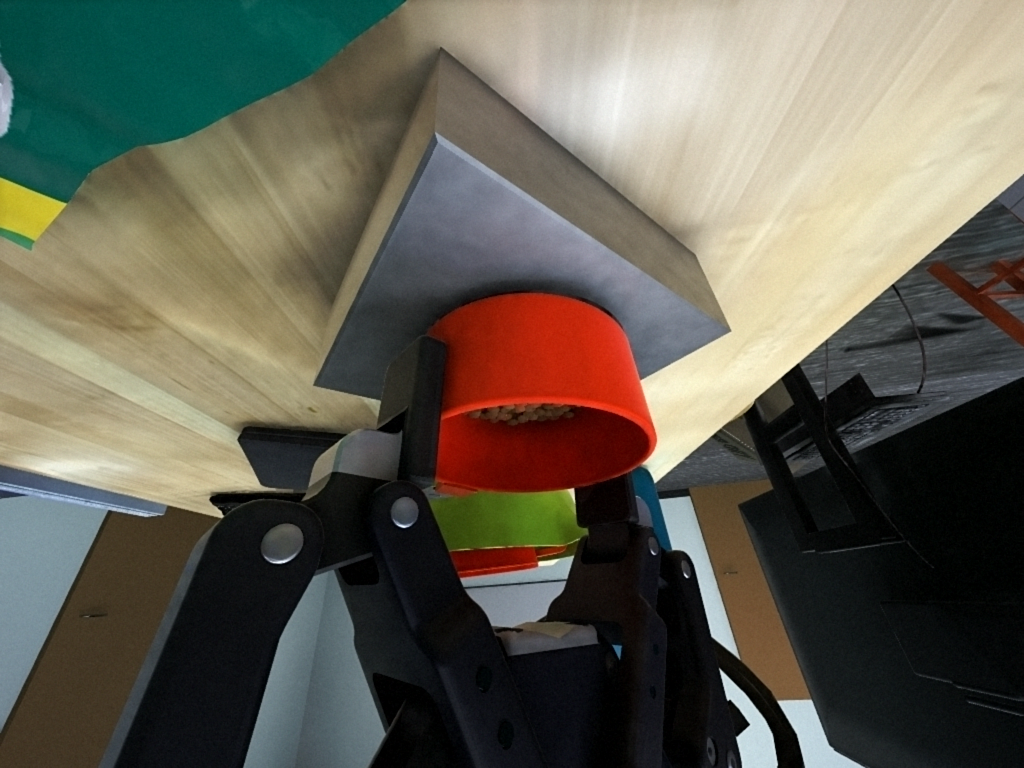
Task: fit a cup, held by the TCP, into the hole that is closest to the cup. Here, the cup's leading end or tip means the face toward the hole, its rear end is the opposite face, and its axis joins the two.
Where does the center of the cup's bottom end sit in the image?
(523, 367)
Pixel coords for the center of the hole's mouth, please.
(521, 364)
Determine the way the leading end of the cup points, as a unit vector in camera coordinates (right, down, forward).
[-0.02, -0.85, 0.53]
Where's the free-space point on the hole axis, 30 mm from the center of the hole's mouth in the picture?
(528, 438)
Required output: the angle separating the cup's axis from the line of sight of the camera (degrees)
55.6 degrees
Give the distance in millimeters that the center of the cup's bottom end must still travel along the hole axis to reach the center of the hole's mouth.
7.6 mm
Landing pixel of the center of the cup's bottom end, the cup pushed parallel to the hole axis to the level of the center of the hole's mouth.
(521, 350)
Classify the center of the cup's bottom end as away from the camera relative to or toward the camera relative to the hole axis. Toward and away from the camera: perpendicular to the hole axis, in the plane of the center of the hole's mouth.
Toward
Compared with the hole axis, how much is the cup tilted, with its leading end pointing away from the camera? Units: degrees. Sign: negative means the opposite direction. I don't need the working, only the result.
2.1
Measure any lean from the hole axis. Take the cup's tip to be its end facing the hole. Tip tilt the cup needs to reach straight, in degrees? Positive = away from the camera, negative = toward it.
-2.1°
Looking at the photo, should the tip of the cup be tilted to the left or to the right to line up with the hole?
To the left.
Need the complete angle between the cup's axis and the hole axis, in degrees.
3.3 degrees
